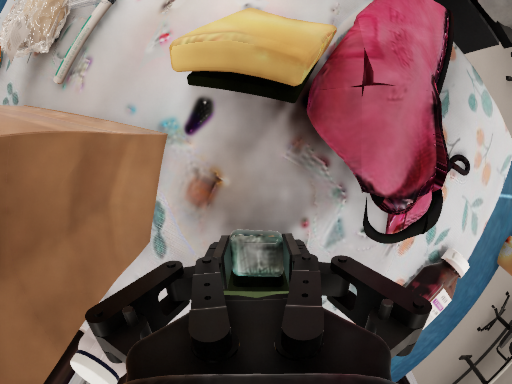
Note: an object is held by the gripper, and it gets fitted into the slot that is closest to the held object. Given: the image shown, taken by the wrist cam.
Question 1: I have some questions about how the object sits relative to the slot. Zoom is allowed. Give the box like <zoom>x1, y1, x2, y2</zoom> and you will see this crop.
<zoom>170, 200, 270, 300</zoom>
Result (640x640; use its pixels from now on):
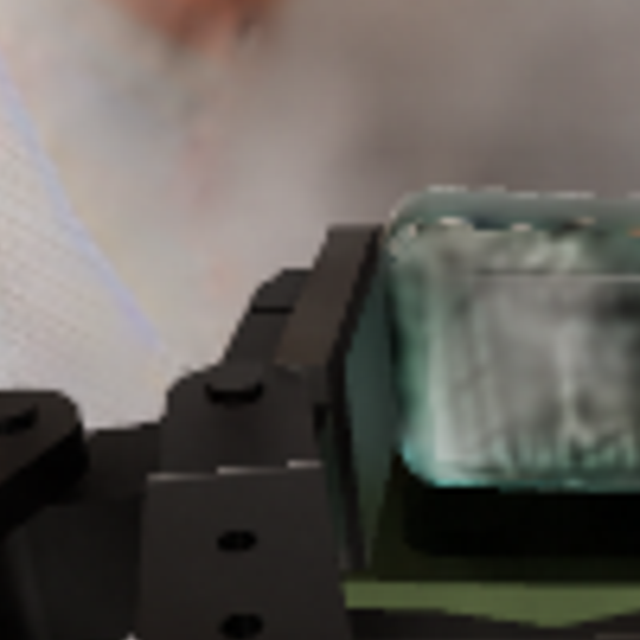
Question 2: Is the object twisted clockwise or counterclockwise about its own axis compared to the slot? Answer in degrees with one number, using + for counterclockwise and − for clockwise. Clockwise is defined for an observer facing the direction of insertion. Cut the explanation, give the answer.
-2.0
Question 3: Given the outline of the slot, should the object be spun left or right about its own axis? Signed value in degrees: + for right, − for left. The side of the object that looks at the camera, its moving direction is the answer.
2.0
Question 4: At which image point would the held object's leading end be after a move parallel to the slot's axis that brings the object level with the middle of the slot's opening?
(561, 510)
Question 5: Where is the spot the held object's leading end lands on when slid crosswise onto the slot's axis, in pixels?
(565, 468)
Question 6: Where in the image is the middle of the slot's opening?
(564, 510)
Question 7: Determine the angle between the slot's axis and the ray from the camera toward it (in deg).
53.2
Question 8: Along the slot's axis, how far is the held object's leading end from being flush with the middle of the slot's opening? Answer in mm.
6.1 mm
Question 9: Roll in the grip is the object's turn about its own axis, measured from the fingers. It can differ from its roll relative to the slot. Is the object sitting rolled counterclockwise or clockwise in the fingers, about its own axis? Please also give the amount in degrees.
1.4° clockwise
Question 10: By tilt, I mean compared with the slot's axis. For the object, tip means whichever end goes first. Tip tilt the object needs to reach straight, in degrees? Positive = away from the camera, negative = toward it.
+5.4°
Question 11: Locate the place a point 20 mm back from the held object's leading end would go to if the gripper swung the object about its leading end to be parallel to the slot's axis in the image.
(565, 315)
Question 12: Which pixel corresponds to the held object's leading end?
(562, 468)
